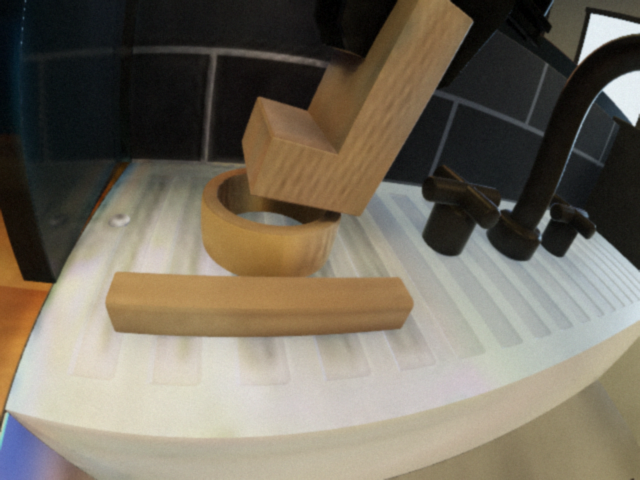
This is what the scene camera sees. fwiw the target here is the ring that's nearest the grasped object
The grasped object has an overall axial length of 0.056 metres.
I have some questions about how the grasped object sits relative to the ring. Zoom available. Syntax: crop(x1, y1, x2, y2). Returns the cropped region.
crop(150, 0, 490, 340)
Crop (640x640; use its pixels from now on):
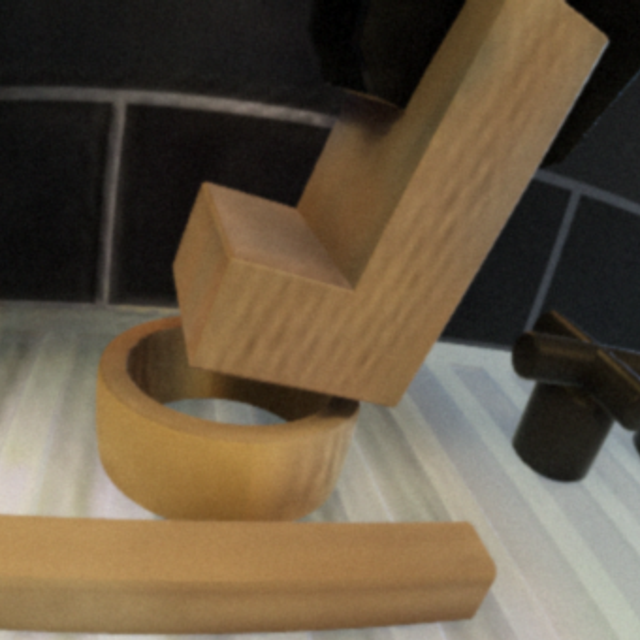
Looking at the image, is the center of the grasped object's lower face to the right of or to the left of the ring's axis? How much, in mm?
Right, 5.6 mm
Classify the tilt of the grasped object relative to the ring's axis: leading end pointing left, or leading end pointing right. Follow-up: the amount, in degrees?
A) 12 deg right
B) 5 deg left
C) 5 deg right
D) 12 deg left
D
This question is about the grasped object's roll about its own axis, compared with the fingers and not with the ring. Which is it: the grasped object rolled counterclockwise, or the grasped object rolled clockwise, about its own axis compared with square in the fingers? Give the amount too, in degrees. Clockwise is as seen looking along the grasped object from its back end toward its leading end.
0 deg
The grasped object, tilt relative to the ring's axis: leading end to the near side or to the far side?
Far side
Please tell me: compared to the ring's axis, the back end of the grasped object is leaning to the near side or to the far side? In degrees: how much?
Near side, 3 deg
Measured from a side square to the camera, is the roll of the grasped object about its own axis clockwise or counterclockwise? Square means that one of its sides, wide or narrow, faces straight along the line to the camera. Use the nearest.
Counterclockwise
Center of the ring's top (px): (231, 368)
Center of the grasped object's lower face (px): (276, 333)
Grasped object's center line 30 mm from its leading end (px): (366, 141)
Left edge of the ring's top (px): (102, 349)
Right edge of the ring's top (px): (362, 390)
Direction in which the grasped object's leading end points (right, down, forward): [-0.40, 0.73, 0.55]
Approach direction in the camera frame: [-0.20, 0.81, 0.55]
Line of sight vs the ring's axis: 63 deg
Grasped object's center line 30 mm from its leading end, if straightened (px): (319, 125)
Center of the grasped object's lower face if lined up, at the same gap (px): (238, 324)
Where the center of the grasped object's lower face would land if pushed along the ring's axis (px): (268, 376)
